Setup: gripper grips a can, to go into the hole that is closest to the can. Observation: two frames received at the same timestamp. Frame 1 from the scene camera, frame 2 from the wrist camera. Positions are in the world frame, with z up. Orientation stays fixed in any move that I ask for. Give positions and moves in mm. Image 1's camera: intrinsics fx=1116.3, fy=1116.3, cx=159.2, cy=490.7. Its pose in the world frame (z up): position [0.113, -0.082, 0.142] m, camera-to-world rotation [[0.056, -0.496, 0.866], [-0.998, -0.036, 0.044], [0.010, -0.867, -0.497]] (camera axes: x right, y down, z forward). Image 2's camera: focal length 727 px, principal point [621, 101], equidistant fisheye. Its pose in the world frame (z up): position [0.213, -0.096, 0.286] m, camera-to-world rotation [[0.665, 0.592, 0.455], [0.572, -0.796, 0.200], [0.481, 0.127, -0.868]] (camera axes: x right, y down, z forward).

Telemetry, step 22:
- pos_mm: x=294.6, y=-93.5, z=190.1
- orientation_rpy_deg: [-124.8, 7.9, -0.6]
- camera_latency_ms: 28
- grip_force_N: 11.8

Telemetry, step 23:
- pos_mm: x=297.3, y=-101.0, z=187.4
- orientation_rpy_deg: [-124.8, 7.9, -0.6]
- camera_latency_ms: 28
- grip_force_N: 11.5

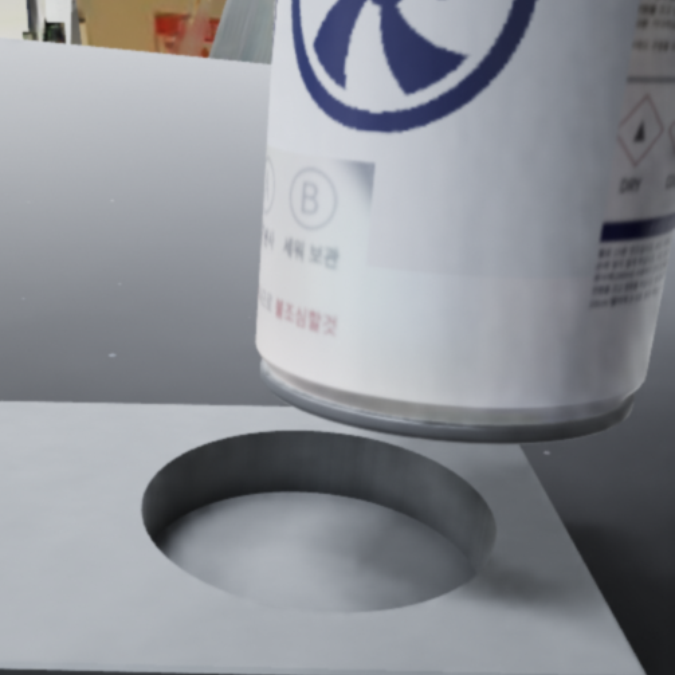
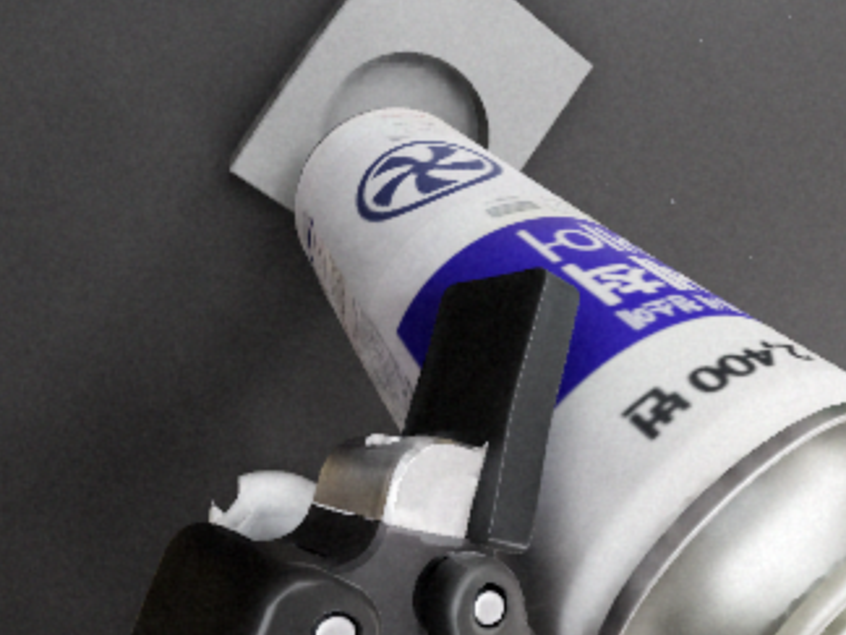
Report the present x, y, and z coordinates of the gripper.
x=297.3, y=-101.0, z=187.4

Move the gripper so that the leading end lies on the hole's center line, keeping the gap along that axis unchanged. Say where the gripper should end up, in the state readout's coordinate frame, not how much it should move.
x=298.6, y=-83.1, z=187.4

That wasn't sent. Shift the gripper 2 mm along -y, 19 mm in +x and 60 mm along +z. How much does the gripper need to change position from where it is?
x=19.0, y=-2.0, z=60.0

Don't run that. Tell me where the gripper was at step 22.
x=294.6, y=-93.5, z=190.1
